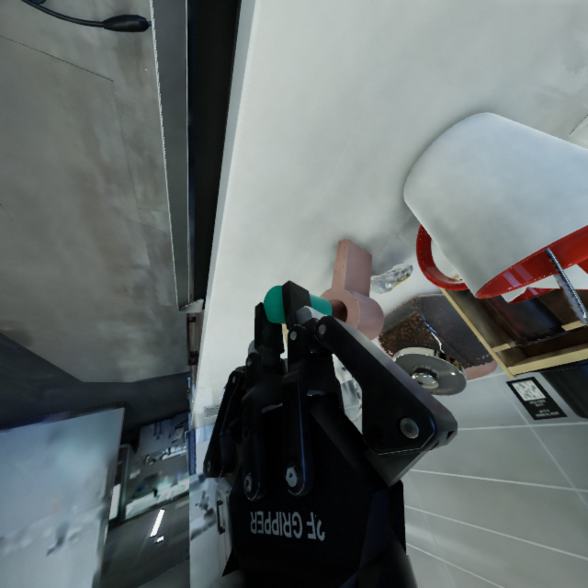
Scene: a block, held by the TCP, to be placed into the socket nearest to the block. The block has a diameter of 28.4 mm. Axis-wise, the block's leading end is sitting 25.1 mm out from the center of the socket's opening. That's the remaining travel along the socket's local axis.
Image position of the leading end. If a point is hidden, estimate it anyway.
(319, 311)

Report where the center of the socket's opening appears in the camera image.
(334, 314)

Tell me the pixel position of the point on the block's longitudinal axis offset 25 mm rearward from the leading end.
(304, 309)

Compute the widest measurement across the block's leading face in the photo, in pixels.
29

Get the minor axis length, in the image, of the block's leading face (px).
25

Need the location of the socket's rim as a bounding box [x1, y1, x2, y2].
[322, 299, 347, 329]

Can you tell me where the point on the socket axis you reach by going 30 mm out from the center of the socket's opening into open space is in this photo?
(315, 310)

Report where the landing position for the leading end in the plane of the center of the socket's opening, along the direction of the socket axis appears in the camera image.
(334, 314)

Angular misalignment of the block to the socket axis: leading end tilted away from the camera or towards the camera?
Away

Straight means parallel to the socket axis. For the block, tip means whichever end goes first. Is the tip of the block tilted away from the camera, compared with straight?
Yes
